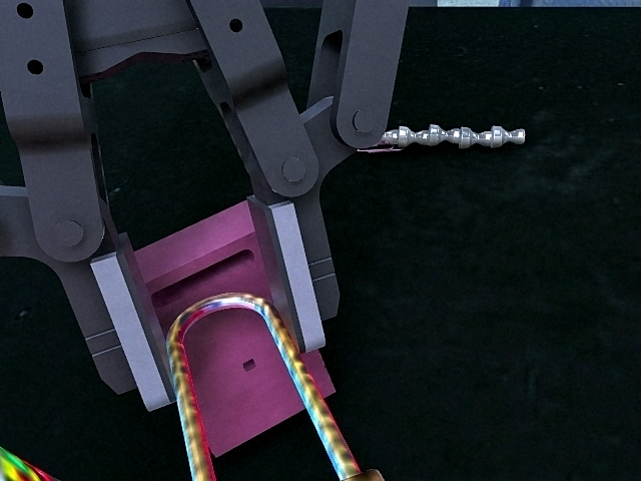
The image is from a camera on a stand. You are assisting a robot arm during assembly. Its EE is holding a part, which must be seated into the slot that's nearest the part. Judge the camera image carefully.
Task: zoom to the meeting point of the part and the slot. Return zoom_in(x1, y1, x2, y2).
zoom_in(90, 181, 390, 481)
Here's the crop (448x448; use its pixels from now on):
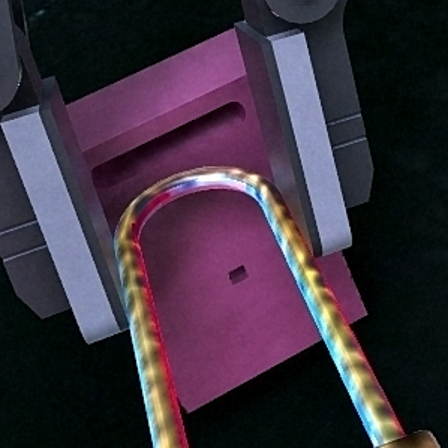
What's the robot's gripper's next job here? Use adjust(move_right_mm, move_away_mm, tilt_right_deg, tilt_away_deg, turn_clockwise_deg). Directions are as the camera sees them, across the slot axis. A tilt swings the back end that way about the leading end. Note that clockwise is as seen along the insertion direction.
adjust(0.1, -5.5, 0, -2, -10)
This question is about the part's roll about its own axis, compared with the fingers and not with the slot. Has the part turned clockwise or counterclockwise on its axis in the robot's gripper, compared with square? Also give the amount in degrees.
2° clockwise
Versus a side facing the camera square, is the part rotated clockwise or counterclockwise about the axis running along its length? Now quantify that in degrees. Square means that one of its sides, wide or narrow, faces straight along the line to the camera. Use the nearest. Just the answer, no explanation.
6° clockwise
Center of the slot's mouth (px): (169, 144)
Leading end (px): (181, 177)
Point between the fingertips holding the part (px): (206, 235)
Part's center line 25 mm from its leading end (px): (216, 261)
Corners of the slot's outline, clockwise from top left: (84, 171), (239, 97), (249, 119), (98, 193)
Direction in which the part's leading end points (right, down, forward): [-0.39, -0.46, 0.80]
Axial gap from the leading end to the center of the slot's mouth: 3 mm
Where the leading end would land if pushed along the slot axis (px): (178, 167)
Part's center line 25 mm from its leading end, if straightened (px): (214, 257)
